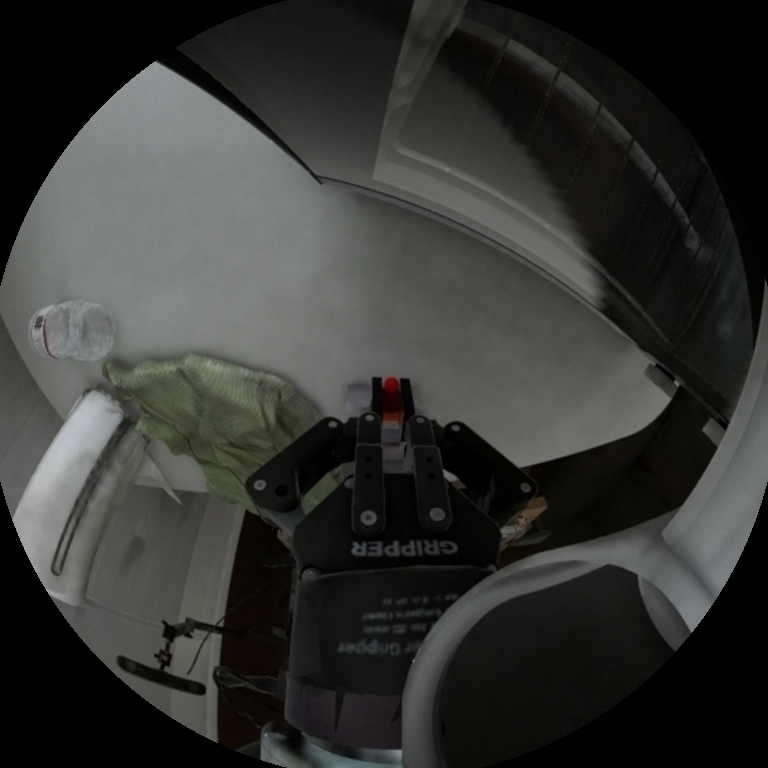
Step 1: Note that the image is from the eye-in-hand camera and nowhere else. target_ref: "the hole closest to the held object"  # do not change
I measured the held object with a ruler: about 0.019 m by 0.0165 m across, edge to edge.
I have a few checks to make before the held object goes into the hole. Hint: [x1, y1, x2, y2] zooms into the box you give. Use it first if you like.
[330, 370, 440, 480]
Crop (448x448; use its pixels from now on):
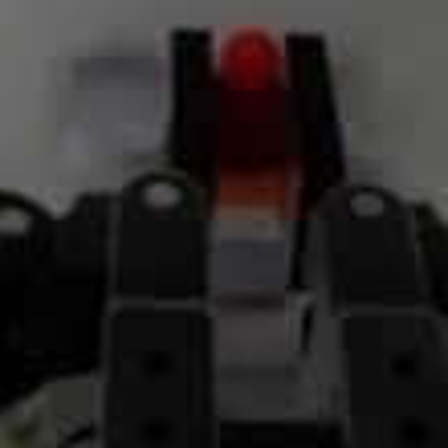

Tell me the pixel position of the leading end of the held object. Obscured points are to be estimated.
(237, 183)

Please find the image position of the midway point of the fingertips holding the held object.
(244, 87)

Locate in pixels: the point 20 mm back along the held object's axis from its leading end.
(247, 89)

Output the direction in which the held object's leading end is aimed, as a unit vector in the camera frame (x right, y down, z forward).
[-0.07, 0.82, 0.57]

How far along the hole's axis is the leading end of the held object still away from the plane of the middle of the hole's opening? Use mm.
23.7 mm

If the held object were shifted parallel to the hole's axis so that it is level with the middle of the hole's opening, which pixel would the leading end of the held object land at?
(229, 272)

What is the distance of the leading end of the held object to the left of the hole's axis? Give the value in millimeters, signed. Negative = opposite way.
2.8

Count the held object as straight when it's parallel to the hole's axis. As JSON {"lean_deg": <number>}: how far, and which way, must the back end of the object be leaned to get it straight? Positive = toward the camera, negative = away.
{"lean_deg": 4}

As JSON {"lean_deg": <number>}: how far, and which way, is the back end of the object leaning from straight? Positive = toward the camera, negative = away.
{"lean_deg": -4}

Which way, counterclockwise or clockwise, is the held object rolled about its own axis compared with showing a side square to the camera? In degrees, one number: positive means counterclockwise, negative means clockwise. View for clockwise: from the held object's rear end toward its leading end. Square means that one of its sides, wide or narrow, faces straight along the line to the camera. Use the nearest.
7
